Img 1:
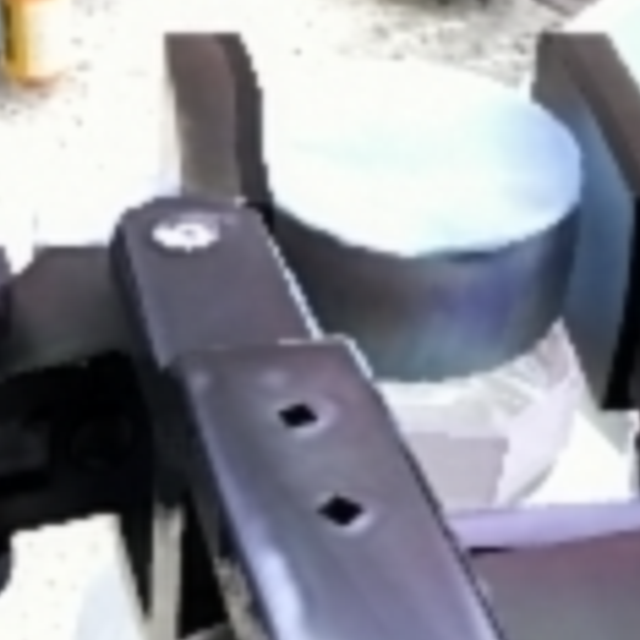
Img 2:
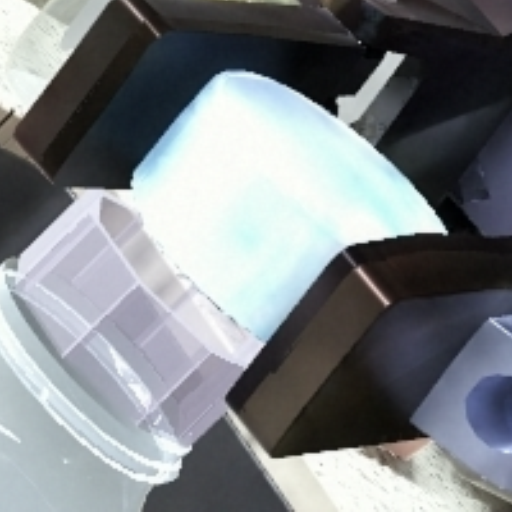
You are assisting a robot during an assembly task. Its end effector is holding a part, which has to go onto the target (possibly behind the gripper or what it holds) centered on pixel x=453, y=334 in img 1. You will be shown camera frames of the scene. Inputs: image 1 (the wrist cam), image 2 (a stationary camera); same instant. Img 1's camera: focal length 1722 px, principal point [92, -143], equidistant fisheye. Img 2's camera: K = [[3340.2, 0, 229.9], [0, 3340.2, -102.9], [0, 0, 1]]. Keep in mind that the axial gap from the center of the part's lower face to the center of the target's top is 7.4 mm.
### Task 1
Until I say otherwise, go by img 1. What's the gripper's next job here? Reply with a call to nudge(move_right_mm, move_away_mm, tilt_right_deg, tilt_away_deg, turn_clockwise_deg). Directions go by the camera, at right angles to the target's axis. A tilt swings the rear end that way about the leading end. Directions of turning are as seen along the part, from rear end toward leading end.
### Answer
nudge(6.4, 0.1, -1, -9, 0)
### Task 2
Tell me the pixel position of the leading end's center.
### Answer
[394, 274]
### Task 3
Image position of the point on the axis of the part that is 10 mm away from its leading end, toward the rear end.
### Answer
[407, 186]
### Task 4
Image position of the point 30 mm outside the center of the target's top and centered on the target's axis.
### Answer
[490, 97]
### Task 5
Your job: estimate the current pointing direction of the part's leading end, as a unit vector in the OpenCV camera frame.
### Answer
[-0.02, 0.92, 0.40]
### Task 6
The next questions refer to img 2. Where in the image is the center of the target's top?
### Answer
[176, 279]
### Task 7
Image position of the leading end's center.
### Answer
[254, 272]
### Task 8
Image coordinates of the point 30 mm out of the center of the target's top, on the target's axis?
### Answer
[380, 82]
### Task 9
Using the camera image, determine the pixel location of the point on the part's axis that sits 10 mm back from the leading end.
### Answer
[314, 201]
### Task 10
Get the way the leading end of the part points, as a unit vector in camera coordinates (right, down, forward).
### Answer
[-0.61, 0.76, 0.24]
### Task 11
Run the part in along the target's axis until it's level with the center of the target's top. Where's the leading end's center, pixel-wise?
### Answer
[204, 321]
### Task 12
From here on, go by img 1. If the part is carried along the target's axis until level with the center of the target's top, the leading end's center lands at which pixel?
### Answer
[387, 327]
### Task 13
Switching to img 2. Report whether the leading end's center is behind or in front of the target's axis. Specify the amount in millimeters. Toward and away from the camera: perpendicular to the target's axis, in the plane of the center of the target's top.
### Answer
In front, 3.8 mm
